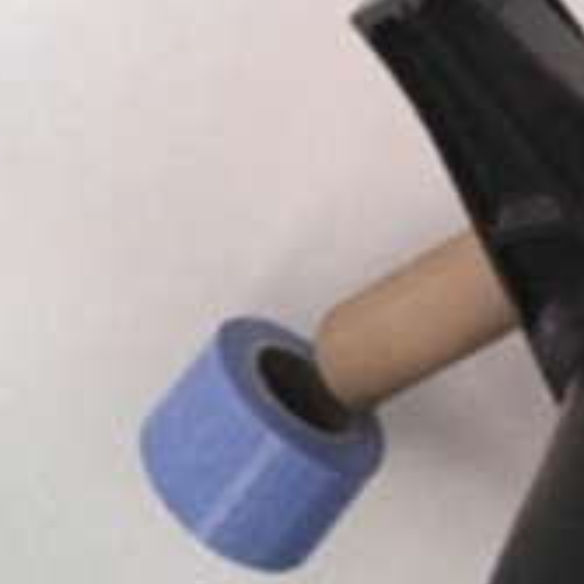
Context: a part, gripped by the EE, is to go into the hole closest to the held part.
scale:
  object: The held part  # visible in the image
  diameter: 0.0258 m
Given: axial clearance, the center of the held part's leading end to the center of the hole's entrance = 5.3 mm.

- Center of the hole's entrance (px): [304, 389]
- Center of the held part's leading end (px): [347, 359]
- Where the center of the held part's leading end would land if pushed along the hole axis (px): [333, 377]
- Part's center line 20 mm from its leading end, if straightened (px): [400, 293]

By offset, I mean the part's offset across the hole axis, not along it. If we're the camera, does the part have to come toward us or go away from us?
toward us

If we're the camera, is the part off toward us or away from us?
away from us

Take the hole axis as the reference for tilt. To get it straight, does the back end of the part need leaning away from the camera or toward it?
Away from the camera

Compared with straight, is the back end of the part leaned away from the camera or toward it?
Toward the camera

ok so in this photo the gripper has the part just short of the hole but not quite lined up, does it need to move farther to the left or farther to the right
farther to the left

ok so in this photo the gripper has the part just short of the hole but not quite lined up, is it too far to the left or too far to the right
too far to the right

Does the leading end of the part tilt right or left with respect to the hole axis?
Left

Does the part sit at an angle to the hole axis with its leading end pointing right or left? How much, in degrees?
19 degrees left
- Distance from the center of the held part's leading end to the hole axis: 16 mm
